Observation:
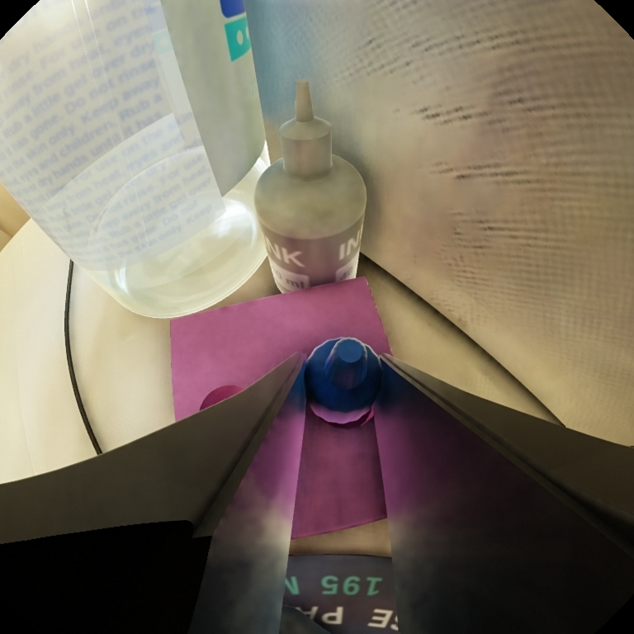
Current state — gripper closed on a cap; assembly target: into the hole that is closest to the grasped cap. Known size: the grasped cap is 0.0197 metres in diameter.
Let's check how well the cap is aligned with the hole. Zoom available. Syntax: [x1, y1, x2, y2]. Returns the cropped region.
[240, 300, 390, 450]
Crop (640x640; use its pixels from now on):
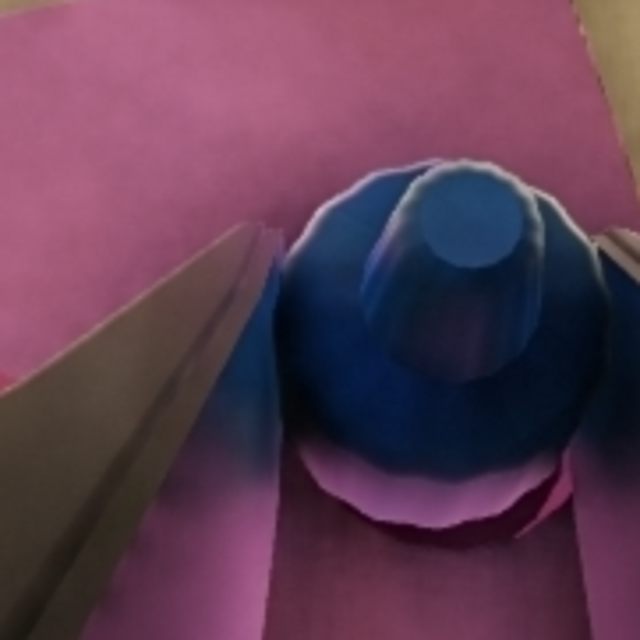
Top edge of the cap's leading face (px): (425, 227)
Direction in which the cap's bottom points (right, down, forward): [0.01, 0.46, 0.89]
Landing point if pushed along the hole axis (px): (424, 398)
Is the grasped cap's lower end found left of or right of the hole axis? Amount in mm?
Left, 2.0 mm
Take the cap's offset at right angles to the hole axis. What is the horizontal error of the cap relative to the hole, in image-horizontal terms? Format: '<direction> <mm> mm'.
left 2.0 mm
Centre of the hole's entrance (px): (452, 401)
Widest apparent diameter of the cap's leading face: 314 px
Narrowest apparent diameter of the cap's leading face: 295 px
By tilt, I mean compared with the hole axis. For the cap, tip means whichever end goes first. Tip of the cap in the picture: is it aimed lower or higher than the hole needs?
lower
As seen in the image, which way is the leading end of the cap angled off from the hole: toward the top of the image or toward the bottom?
bottom
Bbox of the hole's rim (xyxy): [299, 257, 601, 551]
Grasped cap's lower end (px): (429, 373)
